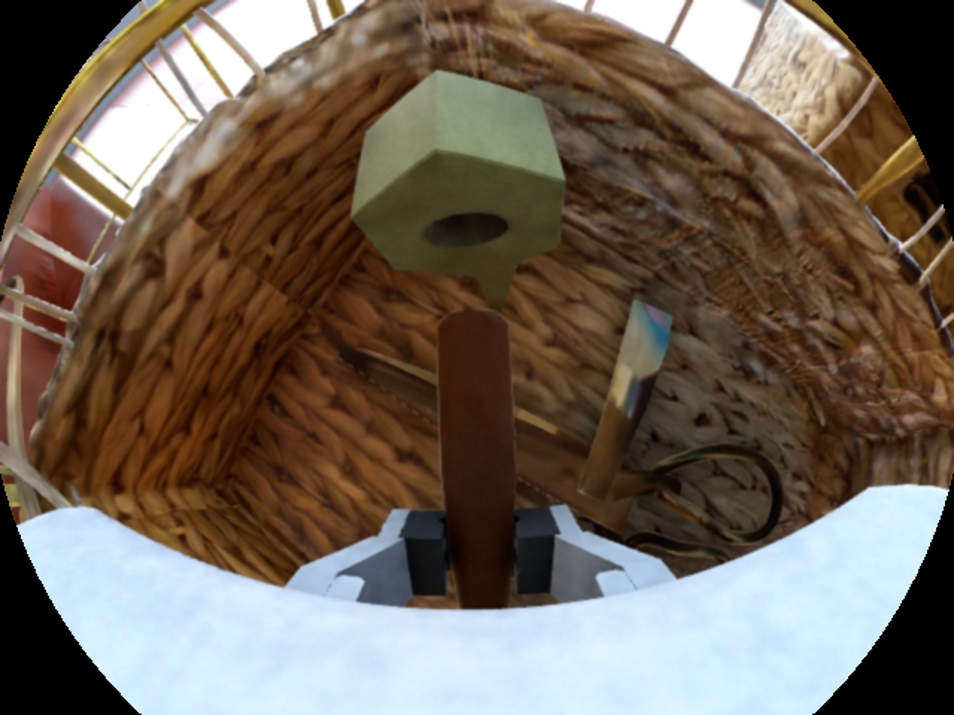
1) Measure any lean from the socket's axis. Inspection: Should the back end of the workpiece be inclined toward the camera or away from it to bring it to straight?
The back end should be inclined 15° toward the camera.
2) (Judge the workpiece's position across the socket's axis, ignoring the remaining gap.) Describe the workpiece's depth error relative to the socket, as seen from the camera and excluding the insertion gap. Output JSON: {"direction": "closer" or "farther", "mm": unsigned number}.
{"direction": "closer", "mm": 4}
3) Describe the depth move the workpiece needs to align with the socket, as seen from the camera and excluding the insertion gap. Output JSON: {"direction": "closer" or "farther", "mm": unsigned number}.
{"direction": "farther", "mm": 4}
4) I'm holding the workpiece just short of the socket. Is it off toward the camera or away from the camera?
It's off toward the camera.
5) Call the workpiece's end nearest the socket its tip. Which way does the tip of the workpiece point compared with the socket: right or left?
Right
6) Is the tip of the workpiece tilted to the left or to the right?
The tip is tilted to the right.
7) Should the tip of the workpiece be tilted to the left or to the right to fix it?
The tip should be tilted to the left.
